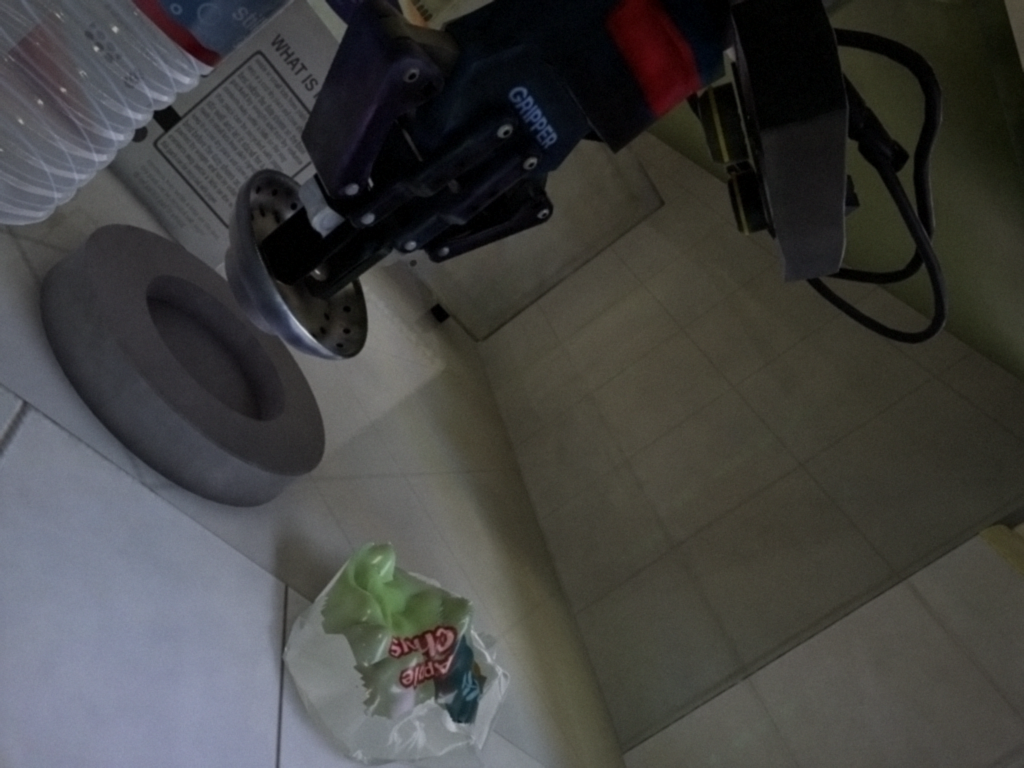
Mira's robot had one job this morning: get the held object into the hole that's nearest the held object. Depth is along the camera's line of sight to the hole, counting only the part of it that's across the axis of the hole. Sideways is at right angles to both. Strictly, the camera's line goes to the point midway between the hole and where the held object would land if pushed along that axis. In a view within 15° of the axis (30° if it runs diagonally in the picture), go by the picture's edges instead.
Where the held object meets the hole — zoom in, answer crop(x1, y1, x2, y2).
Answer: crop(10, 220, 350, 560)
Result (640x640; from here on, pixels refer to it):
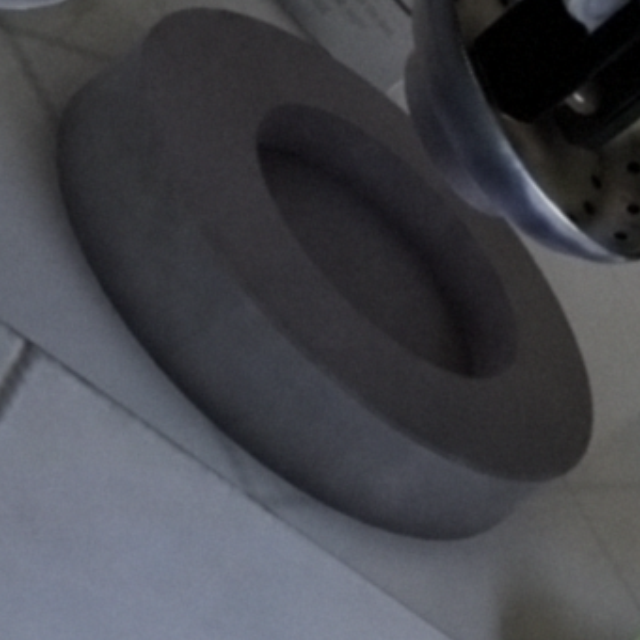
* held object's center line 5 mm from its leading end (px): (486, 121)
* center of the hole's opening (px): (396, 240)
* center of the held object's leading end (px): (466, 130)
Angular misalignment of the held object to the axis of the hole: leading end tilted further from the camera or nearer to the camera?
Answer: further
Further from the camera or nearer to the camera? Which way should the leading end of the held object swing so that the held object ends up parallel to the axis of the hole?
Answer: nearer
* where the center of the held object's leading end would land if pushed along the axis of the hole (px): (371, 207)
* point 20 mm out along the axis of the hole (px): (466, 185)
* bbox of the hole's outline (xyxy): [256, 103, 518, 378]
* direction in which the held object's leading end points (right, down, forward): [-0.91, 0.35, 0.24]
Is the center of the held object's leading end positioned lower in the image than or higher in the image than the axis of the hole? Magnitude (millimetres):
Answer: higher, 9 mm
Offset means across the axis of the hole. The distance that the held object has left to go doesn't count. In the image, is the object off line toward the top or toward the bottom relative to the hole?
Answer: Toward the top
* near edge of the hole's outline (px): (337, 290)
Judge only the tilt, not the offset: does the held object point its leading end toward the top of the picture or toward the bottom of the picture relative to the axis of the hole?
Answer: up
